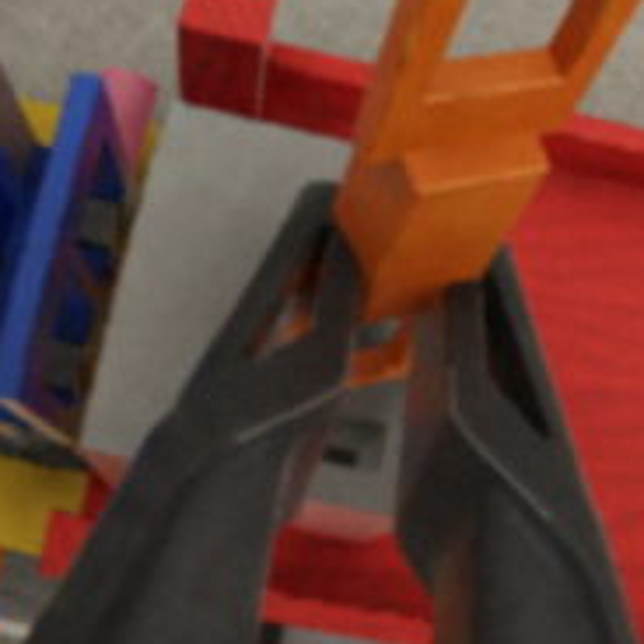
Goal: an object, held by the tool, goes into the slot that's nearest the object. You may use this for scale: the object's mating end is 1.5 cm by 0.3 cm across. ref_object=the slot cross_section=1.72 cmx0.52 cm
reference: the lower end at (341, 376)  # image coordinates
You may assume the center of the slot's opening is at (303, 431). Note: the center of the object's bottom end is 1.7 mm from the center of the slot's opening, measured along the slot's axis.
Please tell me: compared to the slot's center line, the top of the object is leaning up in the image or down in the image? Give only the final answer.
Up

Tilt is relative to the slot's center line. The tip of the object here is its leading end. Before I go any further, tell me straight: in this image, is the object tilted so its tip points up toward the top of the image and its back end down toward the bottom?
No

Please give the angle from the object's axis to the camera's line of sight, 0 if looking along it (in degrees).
23 deg

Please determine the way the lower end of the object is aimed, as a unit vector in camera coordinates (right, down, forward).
[-0.24, 0.51, 0.82]

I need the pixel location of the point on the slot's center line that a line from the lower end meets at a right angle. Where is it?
(304, 429)

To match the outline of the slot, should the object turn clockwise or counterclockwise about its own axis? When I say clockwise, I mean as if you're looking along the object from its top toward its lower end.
Clockwise

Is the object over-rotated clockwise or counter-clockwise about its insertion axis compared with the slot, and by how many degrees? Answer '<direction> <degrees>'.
counter-clockwise 27

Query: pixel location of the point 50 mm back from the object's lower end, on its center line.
(474, 102)

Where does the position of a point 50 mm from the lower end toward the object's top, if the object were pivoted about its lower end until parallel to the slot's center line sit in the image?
(438, 225)

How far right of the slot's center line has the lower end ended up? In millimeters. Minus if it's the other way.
3.7

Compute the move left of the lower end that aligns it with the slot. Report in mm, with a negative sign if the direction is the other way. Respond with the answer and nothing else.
3.7

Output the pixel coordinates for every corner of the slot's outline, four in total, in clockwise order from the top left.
(227, 389), (388, 424), (379, 472), (216, 438)

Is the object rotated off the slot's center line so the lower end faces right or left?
Left

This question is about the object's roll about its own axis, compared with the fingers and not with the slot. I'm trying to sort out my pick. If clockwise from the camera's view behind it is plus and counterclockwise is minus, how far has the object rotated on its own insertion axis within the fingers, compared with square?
-28°

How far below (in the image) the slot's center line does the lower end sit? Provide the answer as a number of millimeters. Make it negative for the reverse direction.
-5.7

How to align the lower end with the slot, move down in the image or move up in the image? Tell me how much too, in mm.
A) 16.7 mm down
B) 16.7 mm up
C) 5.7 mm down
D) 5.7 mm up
C

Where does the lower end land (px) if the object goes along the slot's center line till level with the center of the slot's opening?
(339, 379)

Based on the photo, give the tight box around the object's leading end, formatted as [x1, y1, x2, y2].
[267, 348, 413, 406]

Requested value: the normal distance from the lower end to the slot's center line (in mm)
6.7 mm
